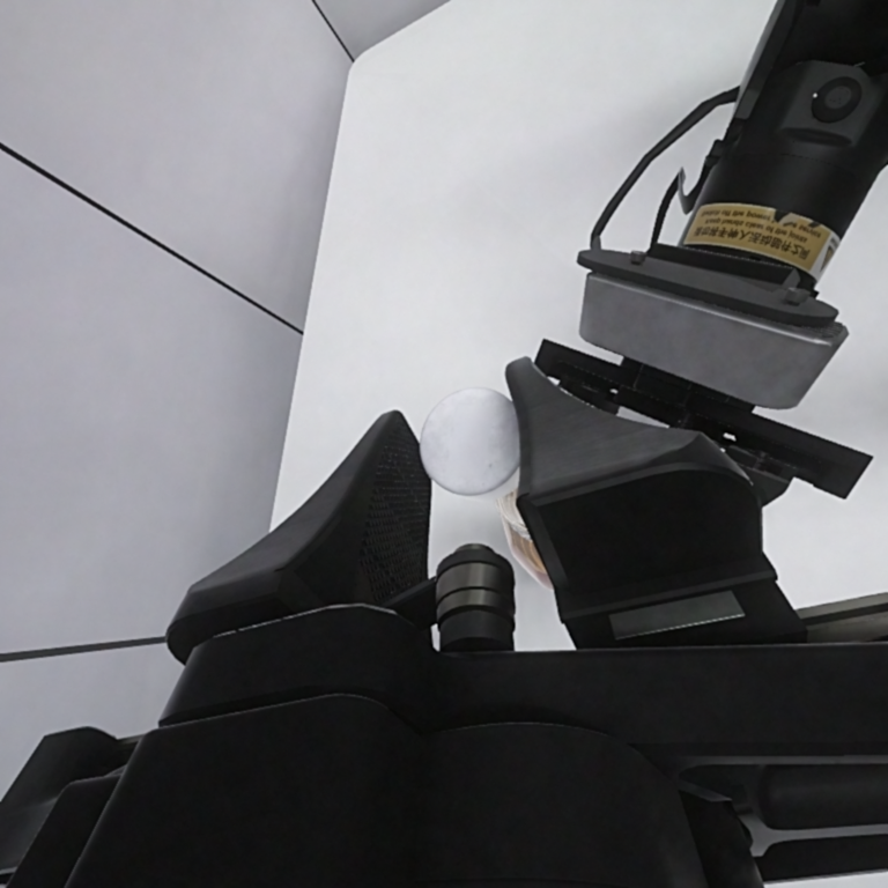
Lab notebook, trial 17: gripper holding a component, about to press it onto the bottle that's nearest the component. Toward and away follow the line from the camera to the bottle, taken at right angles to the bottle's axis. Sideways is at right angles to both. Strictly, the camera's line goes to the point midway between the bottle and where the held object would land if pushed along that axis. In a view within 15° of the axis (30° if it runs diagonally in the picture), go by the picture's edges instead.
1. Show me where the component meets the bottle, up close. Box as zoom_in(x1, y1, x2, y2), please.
zoom_in(340, 300, 630, 590)
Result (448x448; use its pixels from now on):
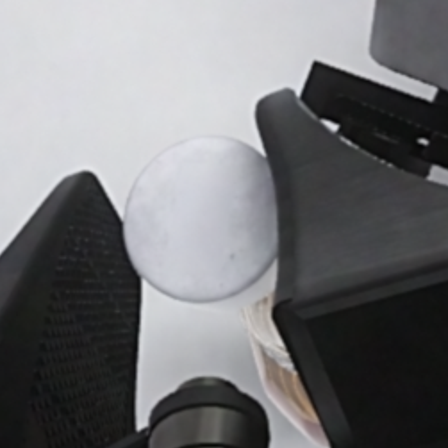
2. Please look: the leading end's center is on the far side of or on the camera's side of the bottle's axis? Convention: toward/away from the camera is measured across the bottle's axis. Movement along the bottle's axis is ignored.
Far side
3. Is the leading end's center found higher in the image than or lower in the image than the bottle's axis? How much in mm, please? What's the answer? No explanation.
Higher, 2.3 mm
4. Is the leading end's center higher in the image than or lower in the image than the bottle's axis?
Higher
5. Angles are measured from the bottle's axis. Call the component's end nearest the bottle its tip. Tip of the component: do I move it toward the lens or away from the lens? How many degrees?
Toward the lens, 6.7°
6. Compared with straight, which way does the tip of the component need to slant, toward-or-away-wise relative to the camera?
Toward the camera
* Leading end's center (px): x=221, y=231
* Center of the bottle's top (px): x=298, y=291
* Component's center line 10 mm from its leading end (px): x=204, y=218
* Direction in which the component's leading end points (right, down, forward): [0.37, 0.24, 0.90]
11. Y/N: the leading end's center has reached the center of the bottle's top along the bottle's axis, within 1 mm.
No
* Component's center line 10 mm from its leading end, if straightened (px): x=198, y=217
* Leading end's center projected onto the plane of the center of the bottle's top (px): x=235, y=240
